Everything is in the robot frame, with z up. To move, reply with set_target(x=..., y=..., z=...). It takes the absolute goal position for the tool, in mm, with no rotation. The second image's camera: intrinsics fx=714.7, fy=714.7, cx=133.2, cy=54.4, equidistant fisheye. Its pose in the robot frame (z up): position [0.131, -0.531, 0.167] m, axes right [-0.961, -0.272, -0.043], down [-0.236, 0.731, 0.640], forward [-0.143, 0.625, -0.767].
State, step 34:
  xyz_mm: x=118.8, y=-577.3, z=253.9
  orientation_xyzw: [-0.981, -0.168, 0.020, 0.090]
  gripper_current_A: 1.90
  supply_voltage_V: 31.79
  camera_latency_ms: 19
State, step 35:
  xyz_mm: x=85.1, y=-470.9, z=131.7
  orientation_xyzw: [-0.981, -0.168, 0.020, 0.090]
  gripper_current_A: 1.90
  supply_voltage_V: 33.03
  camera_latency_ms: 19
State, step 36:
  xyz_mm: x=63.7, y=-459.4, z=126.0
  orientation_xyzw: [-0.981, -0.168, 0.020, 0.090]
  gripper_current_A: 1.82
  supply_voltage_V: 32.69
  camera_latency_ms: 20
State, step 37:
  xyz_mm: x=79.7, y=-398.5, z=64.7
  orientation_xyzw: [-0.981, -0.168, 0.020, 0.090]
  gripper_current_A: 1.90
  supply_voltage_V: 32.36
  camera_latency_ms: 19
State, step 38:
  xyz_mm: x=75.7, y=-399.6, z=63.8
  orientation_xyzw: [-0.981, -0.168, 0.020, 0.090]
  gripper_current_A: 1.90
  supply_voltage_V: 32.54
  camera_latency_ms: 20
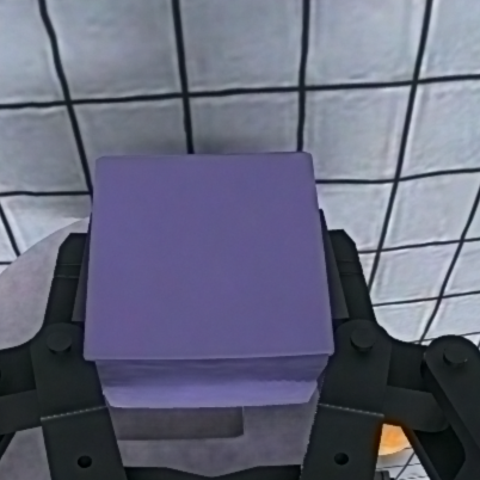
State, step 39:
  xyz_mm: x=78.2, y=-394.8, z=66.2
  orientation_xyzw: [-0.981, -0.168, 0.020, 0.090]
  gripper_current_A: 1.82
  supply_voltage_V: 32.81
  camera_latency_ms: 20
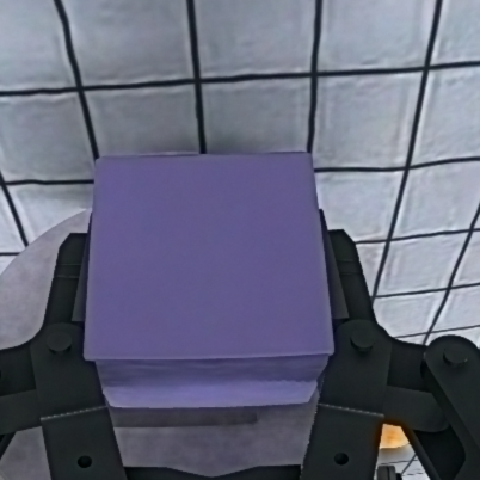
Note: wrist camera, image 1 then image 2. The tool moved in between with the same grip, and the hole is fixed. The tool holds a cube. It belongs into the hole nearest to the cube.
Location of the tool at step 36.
x=63.7, y=-459.4, z=126.0
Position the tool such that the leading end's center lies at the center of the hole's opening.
set_target(x=85.9, y=-378.1, z=66.3)
